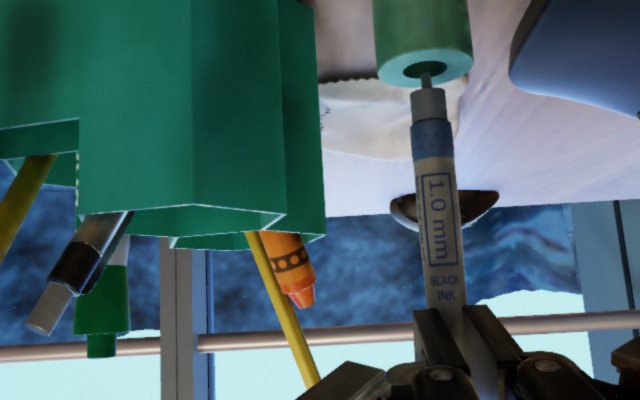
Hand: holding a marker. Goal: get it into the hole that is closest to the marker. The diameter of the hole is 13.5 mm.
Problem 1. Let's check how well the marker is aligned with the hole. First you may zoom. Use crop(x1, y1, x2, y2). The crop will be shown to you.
crop(260, 0, 480, 220)
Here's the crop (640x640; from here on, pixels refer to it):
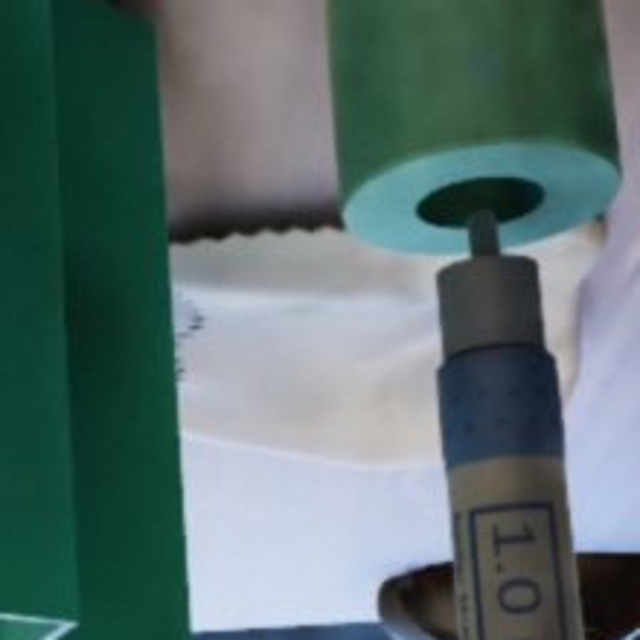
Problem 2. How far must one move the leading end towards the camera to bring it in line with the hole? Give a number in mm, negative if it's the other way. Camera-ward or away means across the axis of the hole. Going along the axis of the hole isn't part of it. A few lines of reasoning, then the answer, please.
Leading end at (481, 210), hole at (480, 203)
Gap along the axis ≈ 2.0 mm
Pushed straight in, it lands at (479, 192)
Its miss has a component of 11.6 px nearer to the camera
Scale that way ≈ 3.75 px/mm
Offset = 11.6 / 3.75 = 3.1 mm
Final answer: -3.1
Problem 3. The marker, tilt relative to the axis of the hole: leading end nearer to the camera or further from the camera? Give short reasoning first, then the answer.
If it were straight, the marker would be seen about 68° from end-on
It's seen about 71° from end-on
Its rear end leans 71 - 68 = 3° further from the camera, so its leading end points nearer to the camera
Final answer: Nearer
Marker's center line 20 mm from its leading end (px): (498, 400)
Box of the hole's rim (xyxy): [415, 176, 545, 228]
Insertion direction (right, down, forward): [-0.06, -0.98, 0.19]
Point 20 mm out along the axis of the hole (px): (498, 387)
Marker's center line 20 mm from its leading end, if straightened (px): (499, 397)
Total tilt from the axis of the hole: 3 deg
